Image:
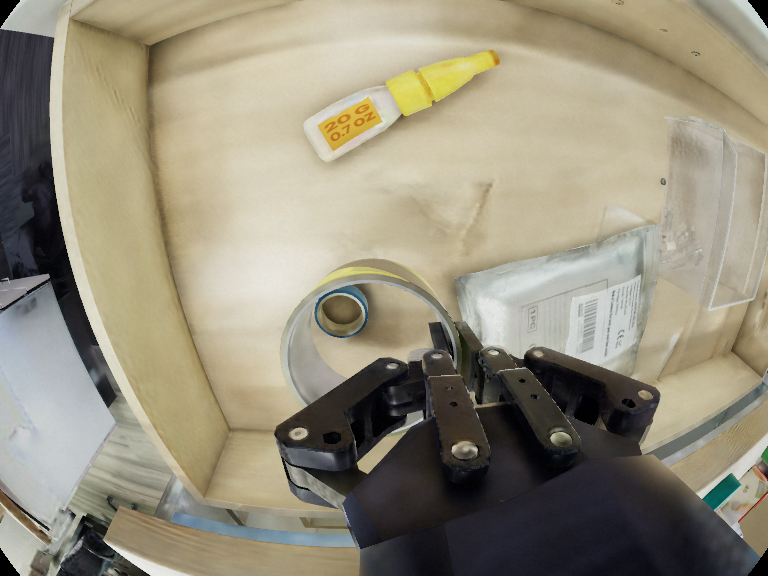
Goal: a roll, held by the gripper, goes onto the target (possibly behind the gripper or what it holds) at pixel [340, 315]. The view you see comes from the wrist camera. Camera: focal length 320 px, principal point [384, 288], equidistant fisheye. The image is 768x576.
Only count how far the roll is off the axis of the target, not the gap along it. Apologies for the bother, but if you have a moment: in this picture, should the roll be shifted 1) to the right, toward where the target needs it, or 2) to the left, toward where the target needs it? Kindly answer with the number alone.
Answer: 2

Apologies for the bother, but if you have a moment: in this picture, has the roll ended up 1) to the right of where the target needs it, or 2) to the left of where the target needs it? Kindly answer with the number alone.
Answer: 1

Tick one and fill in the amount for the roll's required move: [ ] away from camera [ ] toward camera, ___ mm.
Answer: Toward camera, 2 mm

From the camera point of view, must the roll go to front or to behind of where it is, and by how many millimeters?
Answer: To front, 2 mm

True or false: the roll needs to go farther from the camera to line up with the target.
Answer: False

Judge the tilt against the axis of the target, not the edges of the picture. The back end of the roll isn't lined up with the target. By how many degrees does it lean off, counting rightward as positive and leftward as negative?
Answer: -4°

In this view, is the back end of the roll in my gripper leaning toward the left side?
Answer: Yes

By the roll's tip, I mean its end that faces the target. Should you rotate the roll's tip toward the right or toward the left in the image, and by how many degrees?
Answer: Toward the left, 4°

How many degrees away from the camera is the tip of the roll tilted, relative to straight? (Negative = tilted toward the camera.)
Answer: 11°
